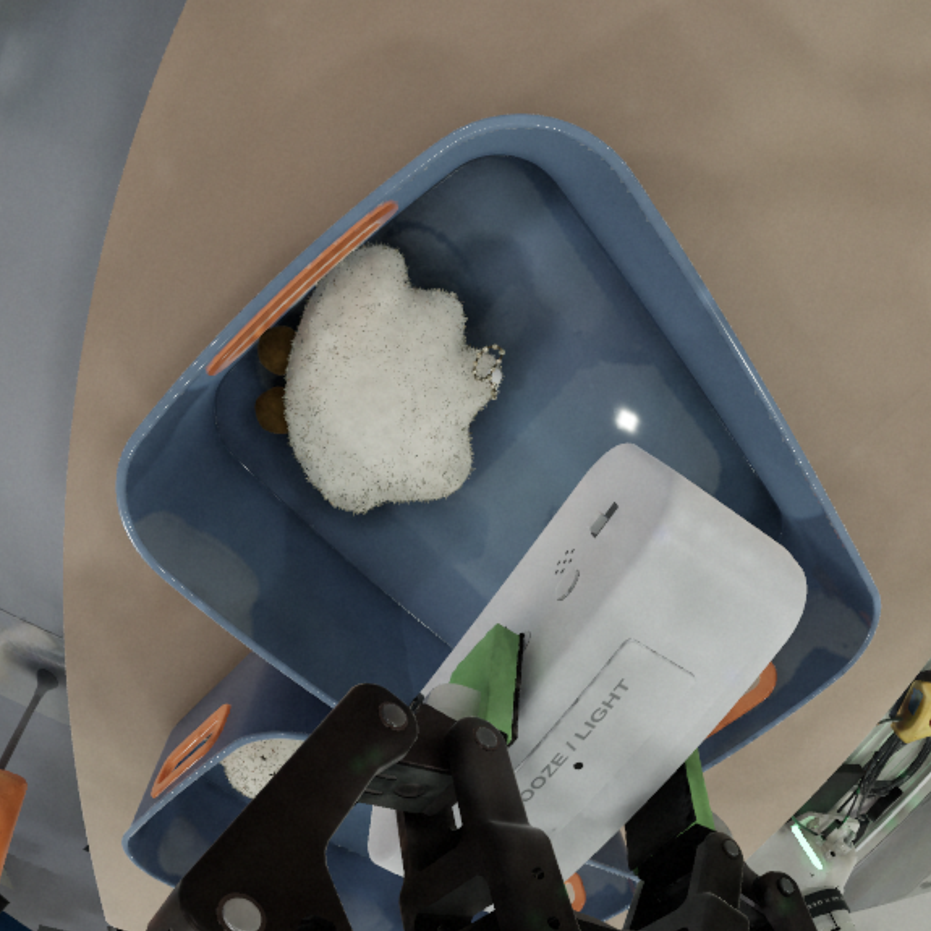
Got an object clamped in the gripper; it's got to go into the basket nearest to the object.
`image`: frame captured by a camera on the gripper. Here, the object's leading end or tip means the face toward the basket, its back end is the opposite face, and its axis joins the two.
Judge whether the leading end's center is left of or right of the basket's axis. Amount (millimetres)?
8 mm left

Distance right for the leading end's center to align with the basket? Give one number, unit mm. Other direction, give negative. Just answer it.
8

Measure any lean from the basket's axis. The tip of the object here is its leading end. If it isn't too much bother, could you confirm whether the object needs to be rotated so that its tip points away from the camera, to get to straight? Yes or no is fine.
No

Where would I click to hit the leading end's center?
x=545, y=636

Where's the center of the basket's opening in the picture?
x=558, y=591

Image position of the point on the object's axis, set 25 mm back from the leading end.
x=556, y=673

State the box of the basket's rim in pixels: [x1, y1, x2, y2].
[88, 69, 889, 836]

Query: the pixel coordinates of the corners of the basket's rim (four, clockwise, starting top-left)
x=88, y=492, x=544, y=69, x=889, y=627, x=565, y=836

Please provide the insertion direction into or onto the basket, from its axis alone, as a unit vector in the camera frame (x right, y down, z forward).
[-0.18, -0.40, 0.90]

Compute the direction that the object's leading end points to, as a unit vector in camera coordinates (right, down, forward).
[-0.15, -0.16, 0.98]

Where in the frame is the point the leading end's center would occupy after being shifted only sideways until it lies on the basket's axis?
x=569, y=628

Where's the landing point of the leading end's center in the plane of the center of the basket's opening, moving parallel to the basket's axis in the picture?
x=535, y=599

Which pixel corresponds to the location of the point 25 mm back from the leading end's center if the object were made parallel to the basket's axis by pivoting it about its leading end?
x=558, y=689
